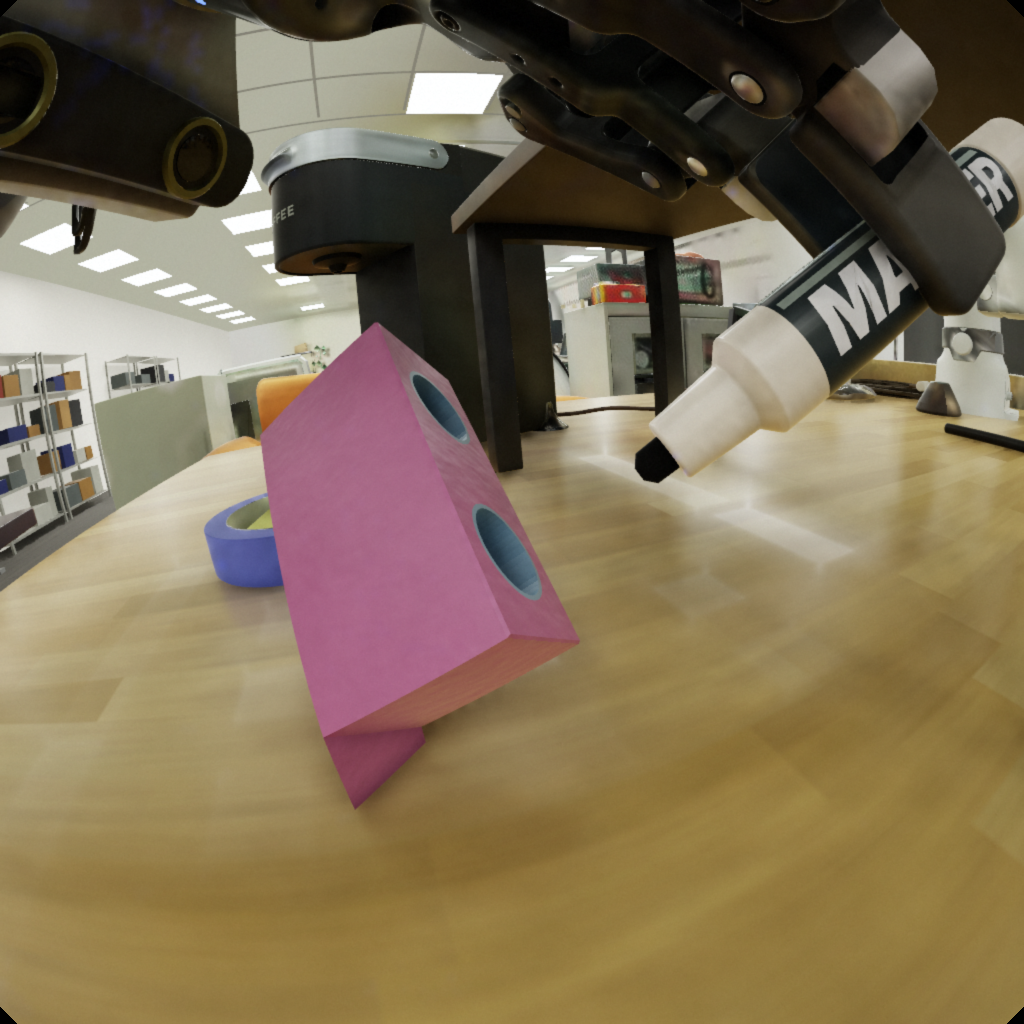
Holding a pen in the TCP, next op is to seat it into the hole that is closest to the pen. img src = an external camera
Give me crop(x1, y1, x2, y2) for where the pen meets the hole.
crop(390, 220, 970, 800)
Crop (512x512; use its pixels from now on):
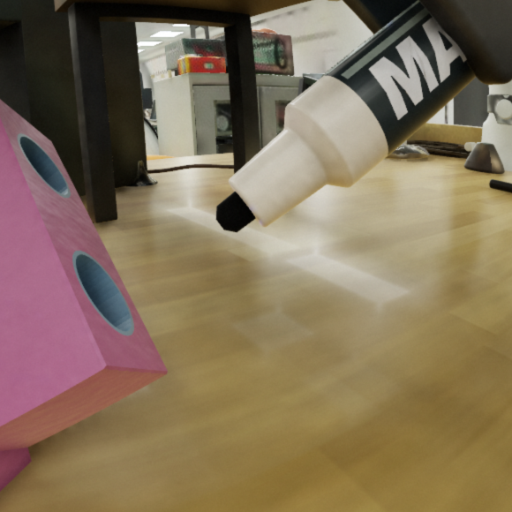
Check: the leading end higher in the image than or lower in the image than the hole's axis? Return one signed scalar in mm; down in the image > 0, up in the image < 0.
1.6
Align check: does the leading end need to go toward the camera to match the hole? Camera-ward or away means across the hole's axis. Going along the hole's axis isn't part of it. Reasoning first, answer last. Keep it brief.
Leading end at (220, 224), hole at (104, 292)
Gap along the axis ≈ 26.2 mm
Pushed straight in, it lands at (101, 304)
Its miss has a component of 9.7 px toward the camera
Scale that way ≈ 1.64 px/mm
Offset = 9.7 / 1.64 = 5.9 mm
Answer: No
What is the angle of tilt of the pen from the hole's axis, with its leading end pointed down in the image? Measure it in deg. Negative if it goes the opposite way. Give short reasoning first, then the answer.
Leading end at (220, 224)
50 mm back along its center line: (418, 63)
If it were straight, that would be at (425, 78)
The difference has a component of 16.7 px up in the image
At about 5.4 px/mm, that's 16.7 / 5.4 = 3.1 mm
Its rear end leans asin(3.1 / 50) = 4° that way, so its leading end points down in the image
Answer: 4
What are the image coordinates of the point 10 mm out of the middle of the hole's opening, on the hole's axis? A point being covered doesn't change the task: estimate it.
(145, 264)
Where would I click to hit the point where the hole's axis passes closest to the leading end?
(215, 217)
